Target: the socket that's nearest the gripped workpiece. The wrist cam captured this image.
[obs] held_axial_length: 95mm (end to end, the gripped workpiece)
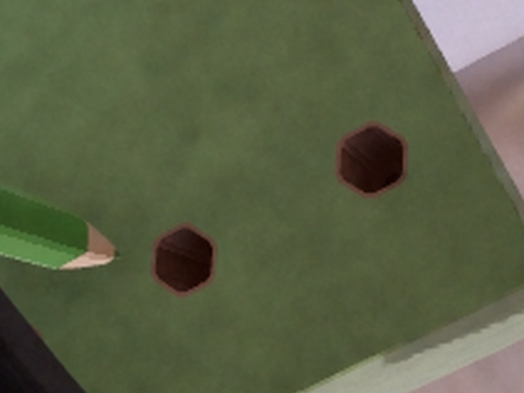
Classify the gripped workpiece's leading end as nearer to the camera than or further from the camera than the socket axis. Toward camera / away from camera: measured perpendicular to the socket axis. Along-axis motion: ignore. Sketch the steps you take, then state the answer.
Leading end at [119, 256], socket at [183, 260]
Gap along the axis ≈ 6.9 mm
Pushed straight in, it lands at [138, 262]
Its miss has a component of 42.2 px further from the camera
Scale that way ≈ 6.58 px/mm
Offset = 42.2 / 6.58 = 6.4 mm
So: further
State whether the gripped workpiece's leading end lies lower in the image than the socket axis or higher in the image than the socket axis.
lower
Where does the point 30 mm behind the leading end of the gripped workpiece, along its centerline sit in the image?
[24, 226]
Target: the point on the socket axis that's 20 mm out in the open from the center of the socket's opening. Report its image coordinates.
[129, 241]
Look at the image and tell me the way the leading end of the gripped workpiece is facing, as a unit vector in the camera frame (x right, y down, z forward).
[0.42, 0.16, 0.89]
